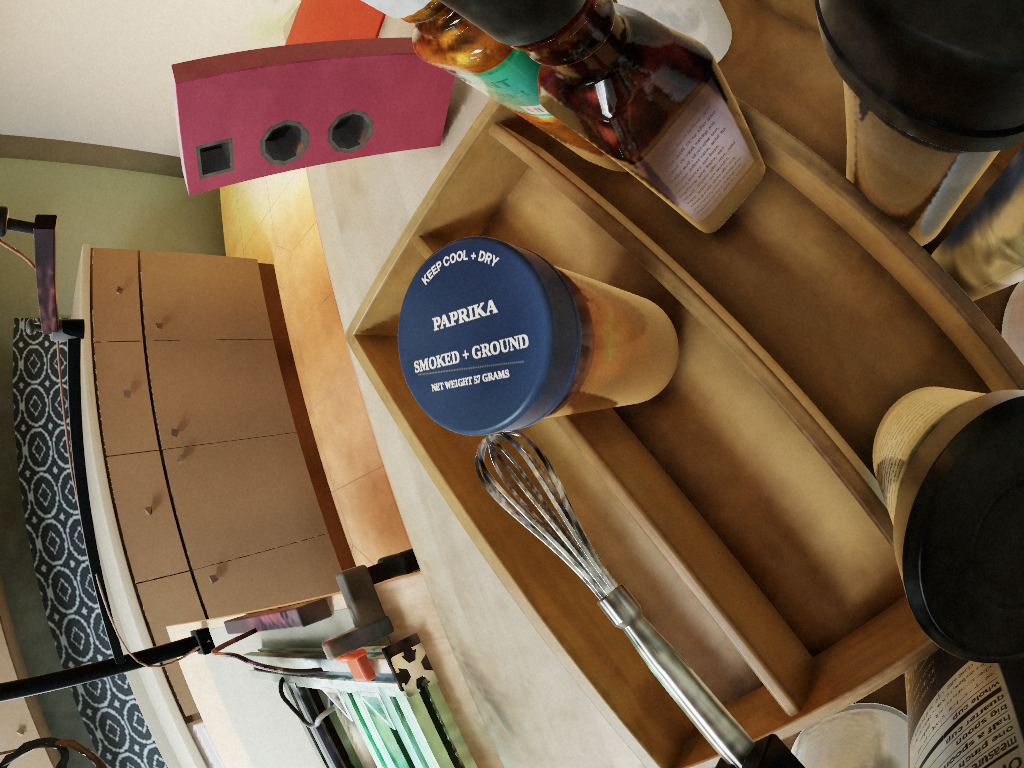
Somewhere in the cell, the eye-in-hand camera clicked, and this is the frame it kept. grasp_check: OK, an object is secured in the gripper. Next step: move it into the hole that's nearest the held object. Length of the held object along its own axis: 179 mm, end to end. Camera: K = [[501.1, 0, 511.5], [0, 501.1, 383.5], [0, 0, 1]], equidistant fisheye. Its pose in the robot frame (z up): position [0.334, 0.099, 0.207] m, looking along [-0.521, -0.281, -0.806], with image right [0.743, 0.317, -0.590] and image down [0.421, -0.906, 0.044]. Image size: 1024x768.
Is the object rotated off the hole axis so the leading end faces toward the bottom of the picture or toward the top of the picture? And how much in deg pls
3° down
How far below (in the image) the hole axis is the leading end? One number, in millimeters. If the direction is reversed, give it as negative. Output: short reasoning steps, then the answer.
Leading end at (489, 436), hole at (285, 143)
Gap along the axis ≈ 190.5 mm
Pushed straight in, it lands at (284, 139)
Its miss has a component of 4.0 px toward the top of the picture
Scale that way ≈ 1.61 px/mm
Offset = 4.0 / 1.61 = 2.5 mm
Answer: -2.5
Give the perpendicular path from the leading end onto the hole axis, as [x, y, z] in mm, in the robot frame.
[-0.8, -1.9, -1.5]
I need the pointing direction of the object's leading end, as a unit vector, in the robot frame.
[-0.94, 0.34, -0.03]
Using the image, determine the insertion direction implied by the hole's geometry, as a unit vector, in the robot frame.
[-0.93, 0.37, 0.00]
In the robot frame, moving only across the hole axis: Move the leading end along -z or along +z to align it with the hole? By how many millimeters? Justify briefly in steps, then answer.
Move right ≈ -0.4 mm, along [0.26, 0.64, -0.72]
Move toward the bottom of the picture ≈ 2.5 mm, along [-0.27, -0.67, -0.70]
z: -0.4 × -0.72 + 2.5 × -0.7 = -1.5 mm
Answer: 1.5 mm -z
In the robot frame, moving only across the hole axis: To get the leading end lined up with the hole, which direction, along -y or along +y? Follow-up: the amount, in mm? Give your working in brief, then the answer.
Move right ≈ -0.4 mm, along [0.26, 0.64, -0.72]
Move toward the bottom of the picture ≈ 2.5 mm, along [-0.27, -0.67, -0.70]
y: -0.4 × 0.64 + 2.5 × -0.67 = -1.9 mm
Answer: 1.9 mm -y
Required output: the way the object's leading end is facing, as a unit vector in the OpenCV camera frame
[-0.57, -0.70, 0.42]
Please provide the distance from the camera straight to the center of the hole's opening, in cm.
27.5 cm
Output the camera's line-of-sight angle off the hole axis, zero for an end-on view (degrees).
30
